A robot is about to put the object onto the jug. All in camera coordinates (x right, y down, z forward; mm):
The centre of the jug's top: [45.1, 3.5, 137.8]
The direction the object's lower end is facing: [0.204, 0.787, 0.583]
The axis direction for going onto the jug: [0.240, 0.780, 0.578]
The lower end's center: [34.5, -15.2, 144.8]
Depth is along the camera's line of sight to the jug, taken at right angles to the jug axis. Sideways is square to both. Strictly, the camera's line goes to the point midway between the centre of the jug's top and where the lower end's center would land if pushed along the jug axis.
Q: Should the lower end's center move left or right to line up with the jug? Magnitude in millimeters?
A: Right, 10 mm
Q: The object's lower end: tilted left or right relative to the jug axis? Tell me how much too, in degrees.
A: Left, 2 degrees
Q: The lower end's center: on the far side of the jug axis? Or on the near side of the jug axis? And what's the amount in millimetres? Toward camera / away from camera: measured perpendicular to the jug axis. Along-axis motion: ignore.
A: Far side, 15 mm
